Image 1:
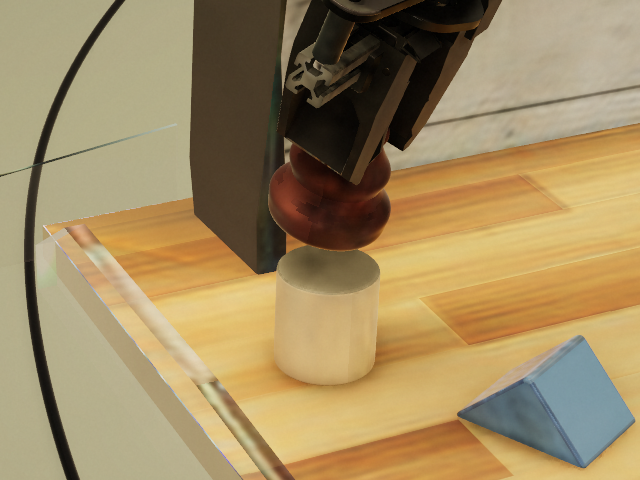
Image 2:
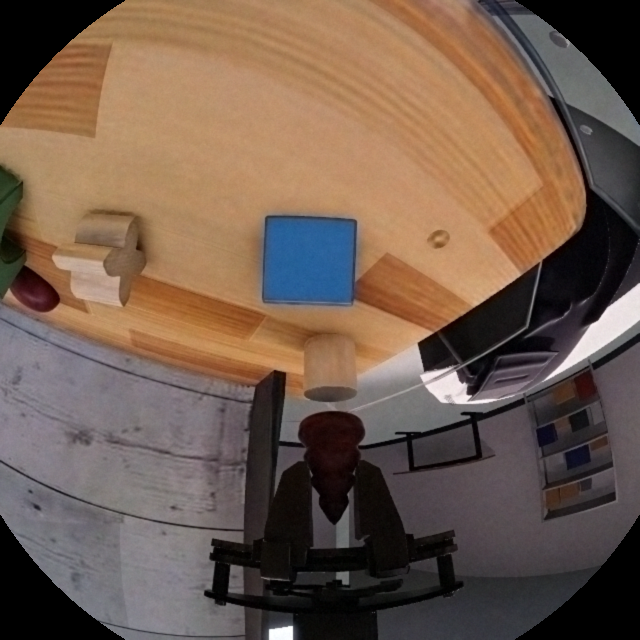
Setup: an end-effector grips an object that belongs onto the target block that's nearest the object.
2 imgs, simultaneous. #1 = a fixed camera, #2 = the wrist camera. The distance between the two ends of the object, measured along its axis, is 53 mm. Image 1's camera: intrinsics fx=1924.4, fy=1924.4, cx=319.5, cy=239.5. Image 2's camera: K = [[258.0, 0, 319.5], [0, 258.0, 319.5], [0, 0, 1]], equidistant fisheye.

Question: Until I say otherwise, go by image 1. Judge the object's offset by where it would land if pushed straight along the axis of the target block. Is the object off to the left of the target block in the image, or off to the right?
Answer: It's off to the left.
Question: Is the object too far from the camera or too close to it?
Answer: Too far from the camera, by 1.2 mm.
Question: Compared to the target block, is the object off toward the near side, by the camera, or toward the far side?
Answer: Toward the far side, 1.2 mm.
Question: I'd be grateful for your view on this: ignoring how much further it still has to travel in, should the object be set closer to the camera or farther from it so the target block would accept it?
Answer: closer
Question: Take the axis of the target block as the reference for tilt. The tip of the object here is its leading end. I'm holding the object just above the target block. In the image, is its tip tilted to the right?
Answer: No
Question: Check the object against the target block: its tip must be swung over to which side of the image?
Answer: Right
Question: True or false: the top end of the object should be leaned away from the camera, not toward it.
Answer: True
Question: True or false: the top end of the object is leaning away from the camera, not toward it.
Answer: False
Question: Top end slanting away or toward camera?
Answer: toward
